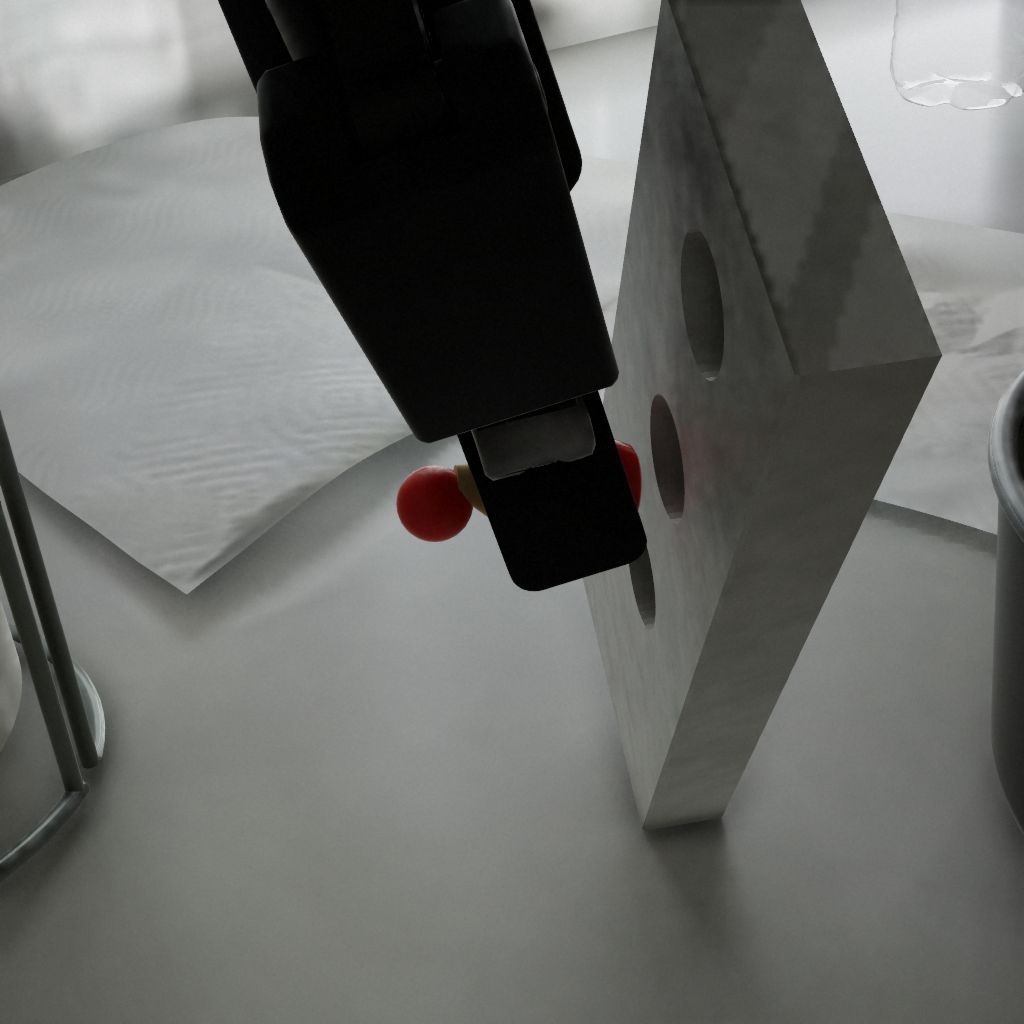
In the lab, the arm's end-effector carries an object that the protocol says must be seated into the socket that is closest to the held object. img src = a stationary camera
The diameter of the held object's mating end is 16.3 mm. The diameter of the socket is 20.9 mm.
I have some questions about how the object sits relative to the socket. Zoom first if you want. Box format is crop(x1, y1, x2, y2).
crop(290, 290, 770, 770)
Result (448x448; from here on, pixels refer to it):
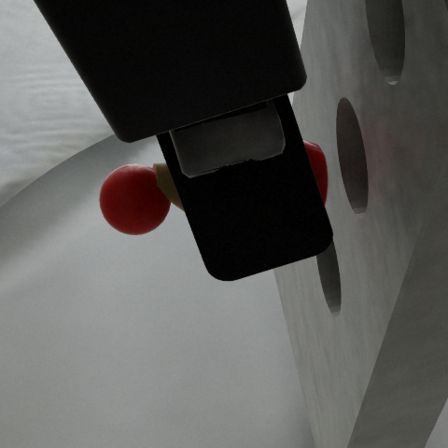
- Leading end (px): [320, 180]
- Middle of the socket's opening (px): [351, 157]
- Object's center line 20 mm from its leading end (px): [206, 181]
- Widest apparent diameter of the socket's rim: 122 px
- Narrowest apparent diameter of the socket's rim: 27 px
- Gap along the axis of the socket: 5.7 mm
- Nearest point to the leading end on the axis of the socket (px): [319, 162]
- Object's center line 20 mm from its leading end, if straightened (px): [206, 197]
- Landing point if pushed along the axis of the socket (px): [352, 175]
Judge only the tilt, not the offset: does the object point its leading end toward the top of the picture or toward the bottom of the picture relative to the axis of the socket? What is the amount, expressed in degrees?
7.9 degrees down
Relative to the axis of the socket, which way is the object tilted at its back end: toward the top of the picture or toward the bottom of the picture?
Up
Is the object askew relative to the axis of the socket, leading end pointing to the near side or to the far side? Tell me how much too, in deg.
4.2 degrees to the far side
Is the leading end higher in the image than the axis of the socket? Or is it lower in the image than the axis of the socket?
Lower
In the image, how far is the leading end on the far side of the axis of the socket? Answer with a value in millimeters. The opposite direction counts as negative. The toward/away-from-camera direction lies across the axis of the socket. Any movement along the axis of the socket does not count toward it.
1.6
